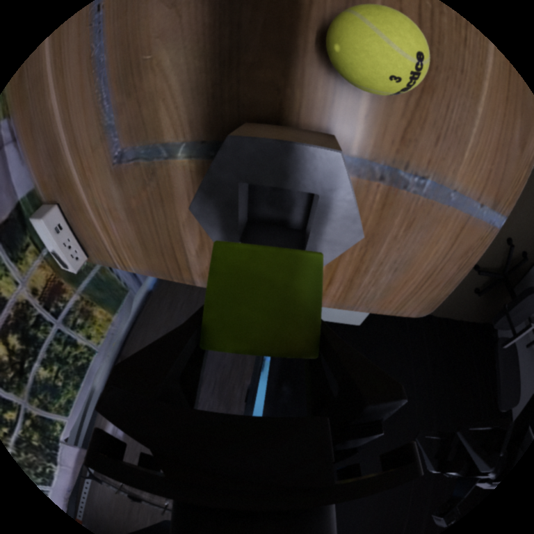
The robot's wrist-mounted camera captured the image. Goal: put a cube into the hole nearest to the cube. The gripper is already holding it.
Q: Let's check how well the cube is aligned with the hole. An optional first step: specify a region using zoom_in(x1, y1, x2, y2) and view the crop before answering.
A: zoom_in(90, 90, 400, 400)
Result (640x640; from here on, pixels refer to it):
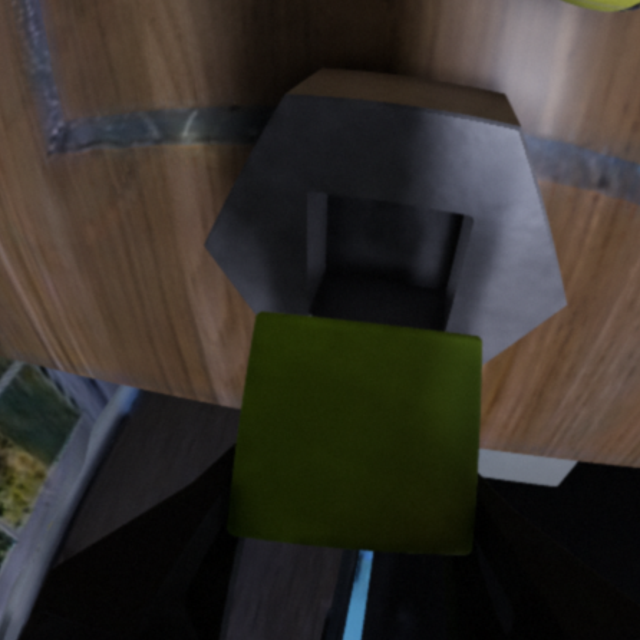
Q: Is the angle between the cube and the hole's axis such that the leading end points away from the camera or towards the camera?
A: Towards
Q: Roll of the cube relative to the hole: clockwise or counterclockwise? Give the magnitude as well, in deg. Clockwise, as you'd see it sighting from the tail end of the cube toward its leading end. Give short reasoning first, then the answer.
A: Across its leading end, its midline runs from [269, 343] to [454, 364]
Matched to the hole, that would run from [270, 345] to [455, 362]
So it's rolled about 4° clockwise
Final answer: 4 degrees clockwise
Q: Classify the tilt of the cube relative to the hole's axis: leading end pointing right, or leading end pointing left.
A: Left
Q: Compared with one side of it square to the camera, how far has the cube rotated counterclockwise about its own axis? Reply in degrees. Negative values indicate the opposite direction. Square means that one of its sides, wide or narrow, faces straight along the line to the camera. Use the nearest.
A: -3
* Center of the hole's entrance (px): [382, 270]
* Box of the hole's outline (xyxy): [307, 191, 474, 337]
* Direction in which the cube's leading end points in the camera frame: [0.09, -0.96, 0.26]
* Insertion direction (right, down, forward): [0.16, -0.73, 0.67]
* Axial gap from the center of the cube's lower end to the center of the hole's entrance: 45.2 mm
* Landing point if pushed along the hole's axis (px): [383, 268]
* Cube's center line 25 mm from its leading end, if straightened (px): [346, 420]
